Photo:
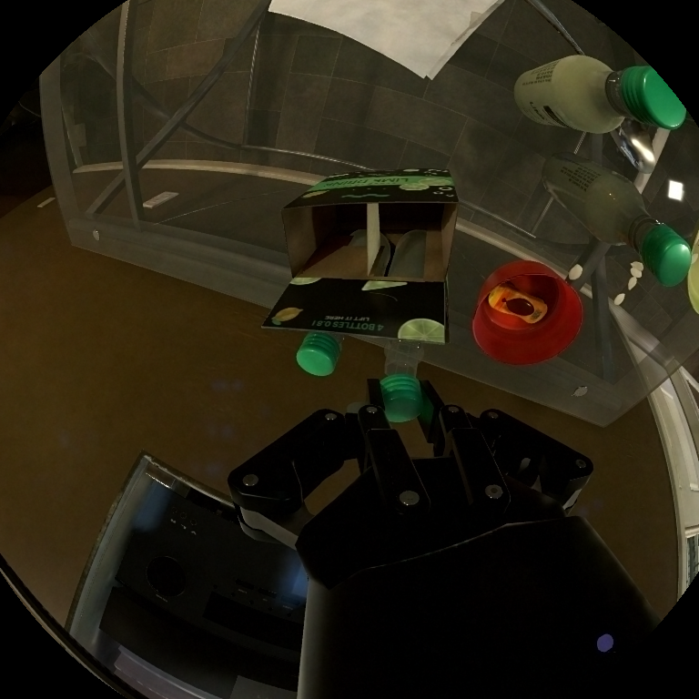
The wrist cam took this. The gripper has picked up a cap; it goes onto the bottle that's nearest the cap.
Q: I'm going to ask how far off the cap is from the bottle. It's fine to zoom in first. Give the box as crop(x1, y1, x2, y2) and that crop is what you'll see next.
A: crop(340, 350, 440, 450)
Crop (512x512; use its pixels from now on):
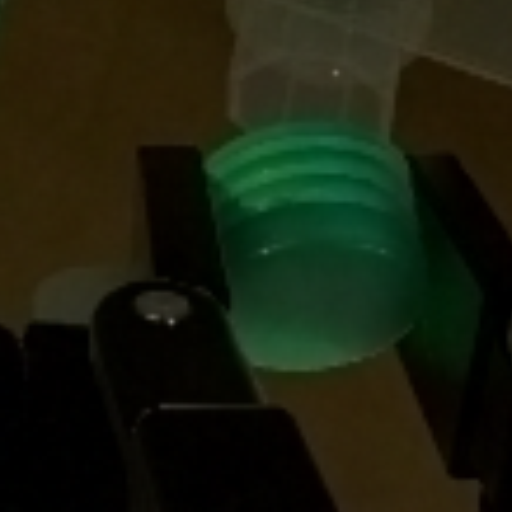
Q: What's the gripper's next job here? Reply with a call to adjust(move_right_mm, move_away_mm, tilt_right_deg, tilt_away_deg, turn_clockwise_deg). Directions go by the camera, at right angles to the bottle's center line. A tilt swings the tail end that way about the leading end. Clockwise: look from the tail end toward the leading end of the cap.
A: adjust(-0.6, -4.6, -14, 4, 0)
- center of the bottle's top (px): (309,107)
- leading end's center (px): (299,190)
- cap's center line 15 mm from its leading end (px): (313,298)
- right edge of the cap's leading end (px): (410,189)
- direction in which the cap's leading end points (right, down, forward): [0.01, -0.69, 0.73]
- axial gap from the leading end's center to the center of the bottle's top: 8.6 mm
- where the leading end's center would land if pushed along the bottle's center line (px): (310,132)
